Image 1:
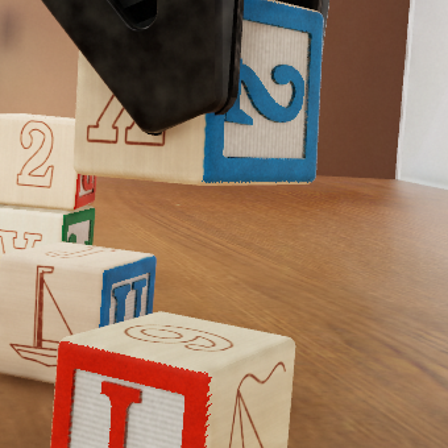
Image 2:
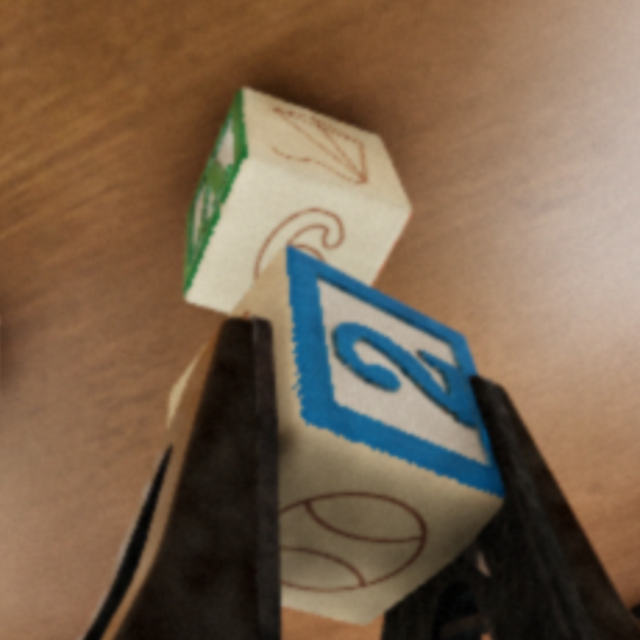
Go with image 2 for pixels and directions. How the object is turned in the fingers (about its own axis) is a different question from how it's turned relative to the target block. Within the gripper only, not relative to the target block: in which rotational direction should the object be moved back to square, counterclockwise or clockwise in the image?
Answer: Counterclockwise
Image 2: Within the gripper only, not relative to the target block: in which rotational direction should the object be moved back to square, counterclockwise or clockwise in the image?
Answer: Counterclockwise
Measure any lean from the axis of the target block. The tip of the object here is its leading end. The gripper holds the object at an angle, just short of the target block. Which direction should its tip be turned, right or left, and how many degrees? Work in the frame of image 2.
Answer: Left, 2.1 degrees
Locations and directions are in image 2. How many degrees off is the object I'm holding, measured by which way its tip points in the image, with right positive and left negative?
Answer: 2.1°
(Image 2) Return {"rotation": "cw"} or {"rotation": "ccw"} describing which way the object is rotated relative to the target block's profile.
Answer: {"rotation": "cw"}
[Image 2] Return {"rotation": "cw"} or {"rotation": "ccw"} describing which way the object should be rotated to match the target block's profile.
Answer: {"rotation": "ccw"}
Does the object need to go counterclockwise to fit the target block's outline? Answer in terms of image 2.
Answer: Yes
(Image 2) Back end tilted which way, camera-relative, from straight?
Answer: Away from the camera.
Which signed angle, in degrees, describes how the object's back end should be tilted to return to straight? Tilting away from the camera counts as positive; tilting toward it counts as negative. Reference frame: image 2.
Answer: -1.7°
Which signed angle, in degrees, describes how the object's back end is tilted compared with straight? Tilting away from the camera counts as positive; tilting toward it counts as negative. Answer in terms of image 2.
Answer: +1.7°
